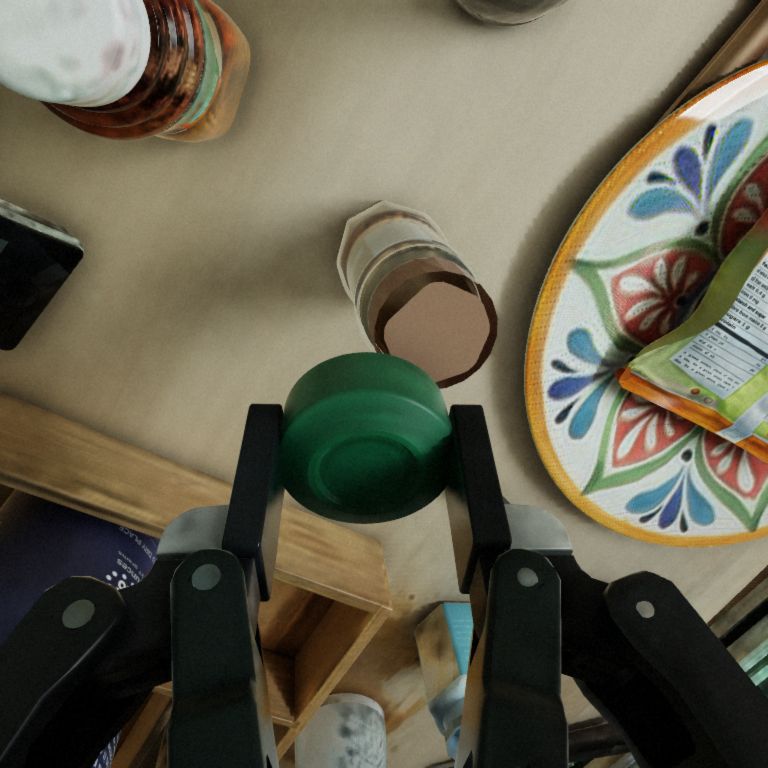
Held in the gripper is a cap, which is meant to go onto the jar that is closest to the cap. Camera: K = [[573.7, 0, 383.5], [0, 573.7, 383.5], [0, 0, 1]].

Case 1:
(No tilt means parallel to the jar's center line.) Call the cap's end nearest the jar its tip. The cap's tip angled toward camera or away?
toward
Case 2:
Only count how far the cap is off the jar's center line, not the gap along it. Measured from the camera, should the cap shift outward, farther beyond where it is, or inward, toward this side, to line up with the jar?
Inward
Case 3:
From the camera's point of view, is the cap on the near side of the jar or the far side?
The far side.
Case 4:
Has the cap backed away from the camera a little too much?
Yes
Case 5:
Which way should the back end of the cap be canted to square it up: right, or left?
It should be canted right.
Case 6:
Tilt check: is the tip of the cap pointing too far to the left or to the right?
right
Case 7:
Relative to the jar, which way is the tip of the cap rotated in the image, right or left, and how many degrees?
Right, 8 degrees
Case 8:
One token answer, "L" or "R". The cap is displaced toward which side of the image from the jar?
L
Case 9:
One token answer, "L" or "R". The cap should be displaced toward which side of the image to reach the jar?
R
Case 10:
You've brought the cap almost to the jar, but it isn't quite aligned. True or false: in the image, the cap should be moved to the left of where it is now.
False
